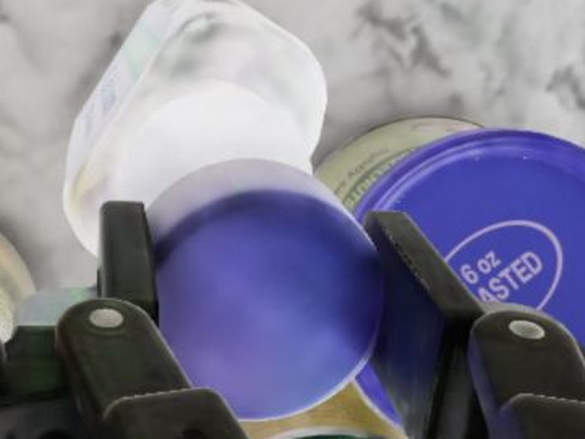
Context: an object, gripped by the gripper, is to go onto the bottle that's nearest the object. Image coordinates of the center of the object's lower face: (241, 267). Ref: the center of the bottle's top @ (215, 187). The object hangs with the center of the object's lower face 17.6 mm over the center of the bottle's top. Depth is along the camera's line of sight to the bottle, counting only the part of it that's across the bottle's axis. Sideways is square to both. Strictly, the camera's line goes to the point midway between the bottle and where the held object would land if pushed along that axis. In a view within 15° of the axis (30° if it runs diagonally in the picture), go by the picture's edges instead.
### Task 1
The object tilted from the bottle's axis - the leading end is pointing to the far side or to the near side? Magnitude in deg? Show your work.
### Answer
If it were straight, the object would be seen about 19° from end-on
It's seen about 26° from end-on
Its rear end leans 26 - 19 = 7° to the far side, so its leading end points to the near side
=> 7° to the near side
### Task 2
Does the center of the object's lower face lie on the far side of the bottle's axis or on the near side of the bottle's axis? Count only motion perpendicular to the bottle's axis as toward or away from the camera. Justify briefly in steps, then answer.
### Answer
Leading end at (241, 267), bottle at (215, 187)
Gap along the axis ≈ 17.6 mm
Pushed straight on, it lands at (228, 239)
Its miss has a component of 52.6 px to the far side
Scale that way ≈ 5.19 px/mm
Offset = 52.6 / 5.19 = 10.1 mm
=> Far side
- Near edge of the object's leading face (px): (191, 169)
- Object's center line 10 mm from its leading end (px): (253, 292)
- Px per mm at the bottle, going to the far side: 5.2
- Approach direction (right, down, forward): [0.00, -0.21, 0.98]
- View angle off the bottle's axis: 14°
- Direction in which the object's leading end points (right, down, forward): [-0.05, -0.31, 0.95]
